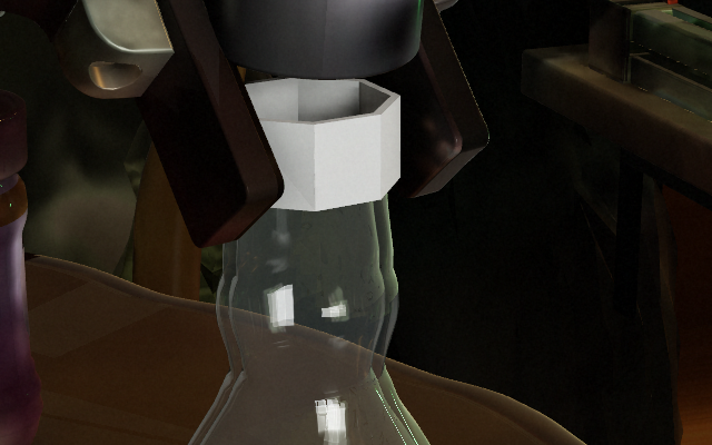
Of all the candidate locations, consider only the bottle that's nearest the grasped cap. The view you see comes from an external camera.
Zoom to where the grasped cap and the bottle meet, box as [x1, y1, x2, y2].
[100, 0, 460, 360]
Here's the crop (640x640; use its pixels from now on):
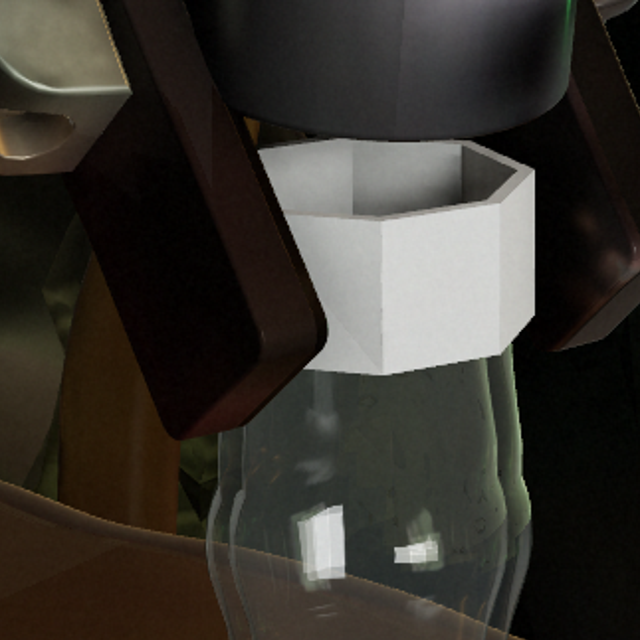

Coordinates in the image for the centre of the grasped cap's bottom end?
x=371, y=72

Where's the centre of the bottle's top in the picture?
x=365, y=174

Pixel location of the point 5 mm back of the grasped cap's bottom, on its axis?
x=375, y=18

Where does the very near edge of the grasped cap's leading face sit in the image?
x=371, y=145

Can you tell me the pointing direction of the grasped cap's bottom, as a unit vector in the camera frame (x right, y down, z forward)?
[-0.07, 0.90, 0.42]

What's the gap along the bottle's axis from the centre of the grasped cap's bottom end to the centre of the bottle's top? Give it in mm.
9 mm

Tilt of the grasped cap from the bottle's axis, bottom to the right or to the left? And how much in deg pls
left, 4.0 degrees

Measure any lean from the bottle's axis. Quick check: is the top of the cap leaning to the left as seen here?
No.

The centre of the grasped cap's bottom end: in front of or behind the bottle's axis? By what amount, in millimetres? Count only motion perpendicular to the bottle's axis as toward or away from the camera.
0 mm

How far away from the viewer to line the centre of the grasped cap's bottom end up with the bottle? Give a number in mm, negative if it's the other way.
0

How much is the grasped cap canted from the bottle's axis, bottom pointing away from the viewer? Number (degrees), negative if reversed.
6.4

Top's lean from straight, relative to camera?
6.4° toward the camera.
